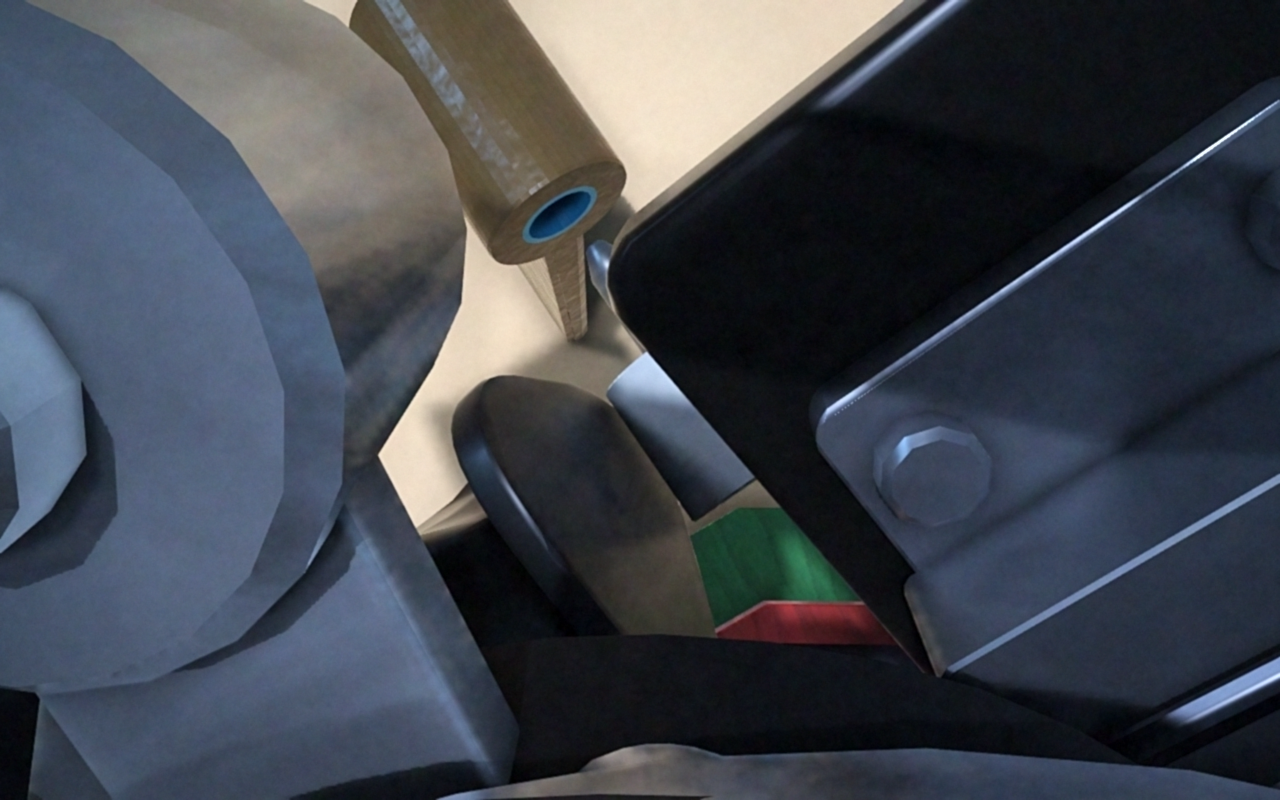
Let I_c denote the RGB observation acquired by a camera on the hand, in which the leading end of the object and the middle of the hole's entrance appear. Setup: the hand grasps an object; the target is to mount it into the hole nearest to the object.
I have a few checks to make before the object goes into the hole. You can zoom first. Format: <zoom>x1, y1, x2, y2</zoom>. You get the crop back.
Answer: <zoom>500, 150, 640, 290</zoom>
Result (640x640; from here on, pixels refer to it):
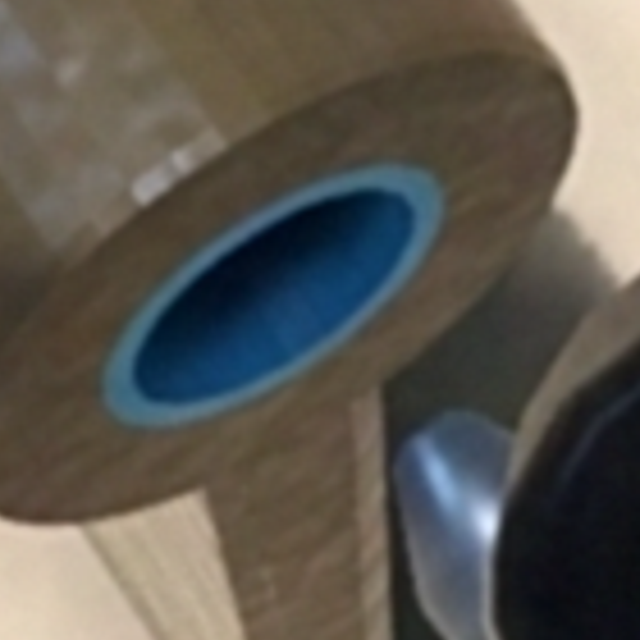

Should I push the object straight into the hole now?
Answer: Not yet. Tilt the object's rear end 4 deg towards the camera, pivoting on its leading end. Shift the object 1.5 mm left. Then guide it straight in.
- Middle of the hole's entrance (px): [274, 298]
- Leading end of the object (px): [428, 433]
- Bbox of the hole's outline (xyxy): [132, 188, 414, 404]
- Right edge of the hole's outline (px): [411, 203]

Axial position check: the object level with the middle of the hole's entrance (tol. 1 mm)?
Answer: No
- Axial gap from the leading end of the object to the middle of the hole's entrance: 6.2 mm
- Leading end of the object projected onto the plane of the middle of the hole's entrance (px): [315, 268]
